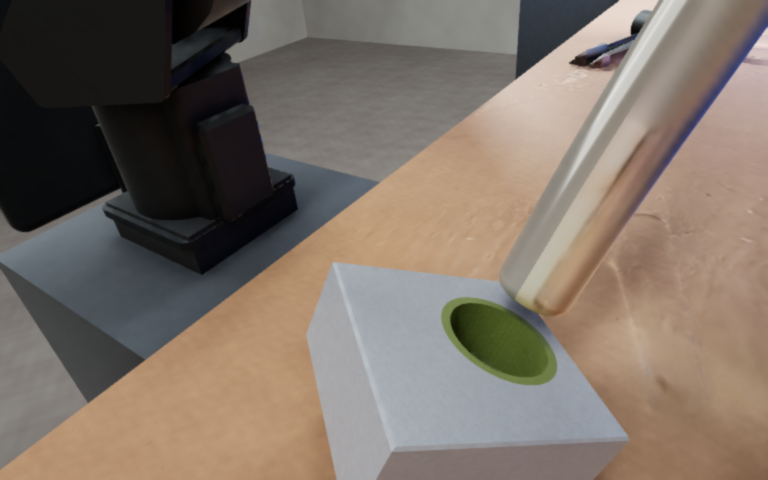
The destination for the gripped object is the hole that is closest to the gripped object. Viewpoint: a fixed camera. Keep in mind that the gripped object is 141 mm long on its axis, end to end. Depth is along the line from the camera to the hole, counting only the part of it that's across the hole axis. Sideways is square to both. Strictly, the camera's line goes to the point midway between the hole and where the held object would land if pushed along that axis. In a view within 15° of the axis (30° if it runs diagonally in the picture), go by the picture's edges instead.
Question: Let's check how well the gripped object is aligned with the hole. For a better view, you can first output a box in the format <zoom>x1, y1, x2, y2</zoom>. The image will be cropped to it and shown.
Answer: <zoom>330, 0, 740, 410</zoom>
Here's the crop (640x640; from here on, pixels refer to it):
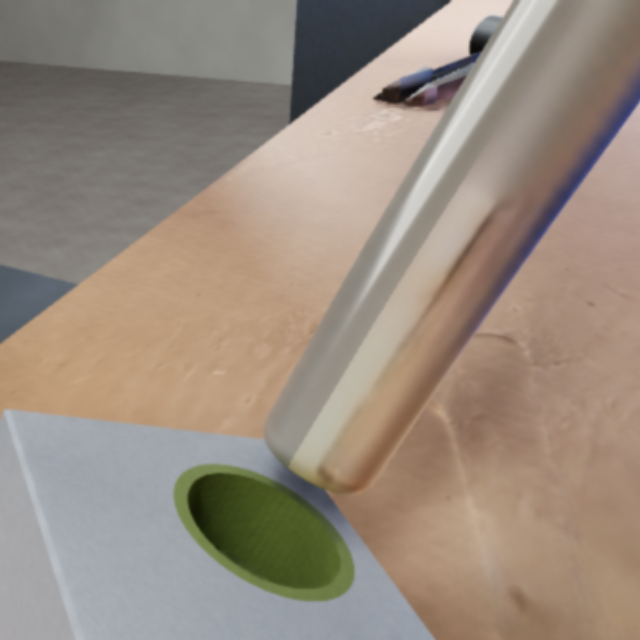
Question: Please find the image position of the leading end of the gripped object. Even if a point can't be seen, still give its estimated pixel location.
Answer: (312, 460)
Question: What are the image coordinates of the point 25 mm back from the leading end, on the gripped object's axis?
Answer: (399, 326)
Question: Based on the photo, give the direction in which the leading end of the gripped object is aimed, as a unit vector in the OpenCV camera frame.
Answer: [-0.37, 0.82, 0.44]
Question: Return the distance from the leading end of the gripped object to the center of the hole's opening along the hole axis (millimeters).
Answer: 7
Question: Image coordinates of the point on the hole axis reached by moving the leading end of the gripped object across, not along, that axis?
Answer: (284, 494)
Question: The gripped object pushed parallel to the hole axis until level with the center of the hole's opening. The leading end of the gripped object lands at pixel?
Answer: (292, 491)
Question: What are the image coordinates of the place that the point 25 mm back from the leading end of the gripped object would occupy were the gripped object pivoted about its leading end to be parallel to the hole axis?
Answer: (396, 327)
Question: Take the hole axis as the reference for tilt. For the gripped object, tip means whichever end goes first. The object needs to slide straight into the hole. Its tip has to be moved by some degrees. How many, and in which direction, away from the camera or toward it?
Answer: 3 degrees, away from the camera.
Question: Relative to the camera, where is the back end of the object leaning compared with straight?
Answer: Away from the camera
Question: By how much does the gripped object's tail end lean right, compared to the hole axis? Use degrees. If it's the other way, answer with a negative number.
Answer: 1
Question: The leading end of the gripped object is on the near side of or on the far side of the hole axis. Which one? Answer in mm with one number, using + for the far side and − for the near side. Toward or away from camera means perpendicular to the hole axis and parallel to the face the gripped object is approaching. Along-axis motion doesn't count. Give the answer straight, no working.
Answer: 14
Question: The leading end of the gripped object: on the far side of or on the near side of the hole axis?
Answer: Far side
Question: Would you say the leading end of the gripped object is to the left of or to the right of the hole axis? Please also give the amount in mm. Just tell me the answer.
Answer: 1 mm right
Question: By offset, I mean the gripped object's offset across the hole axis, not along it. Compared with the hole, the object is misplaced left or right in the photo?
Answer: Right
